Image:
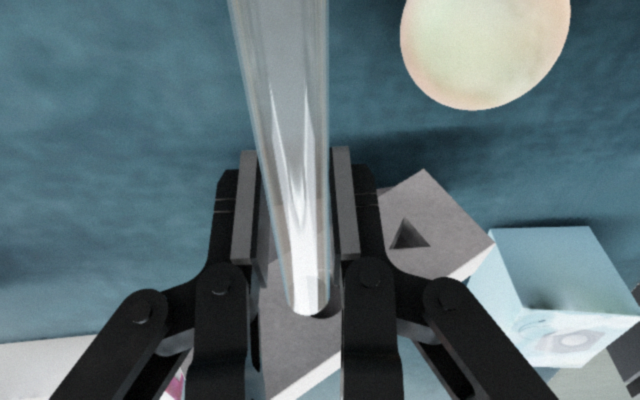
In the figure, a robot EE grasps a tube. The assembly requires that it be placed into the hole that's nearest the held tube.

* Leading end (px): [307, 294]
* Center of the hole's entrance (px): [321, 293]
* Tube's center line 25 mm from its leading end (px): [305, 267]
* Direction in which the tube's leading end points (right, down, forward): [0.02, 0.61, 0.79]
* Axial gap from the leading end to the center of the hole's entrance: 7.8 mm
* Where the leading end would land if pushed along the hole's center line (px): [309, 299]

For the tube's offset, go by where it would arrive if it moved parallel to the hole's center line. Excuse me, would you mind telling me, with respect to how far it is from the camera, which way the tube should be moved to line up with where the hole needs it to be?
Farther from the camera

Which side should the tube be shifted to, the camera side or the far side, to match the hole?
The far side, 1.4 mm.

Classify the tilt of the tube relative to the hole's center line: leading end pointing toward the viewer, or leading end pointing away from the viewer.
Toward

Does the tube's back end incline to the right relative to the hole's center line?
Yes

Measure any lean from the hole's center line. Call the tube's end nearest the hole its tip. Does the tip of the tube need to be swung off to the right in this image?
Yes.
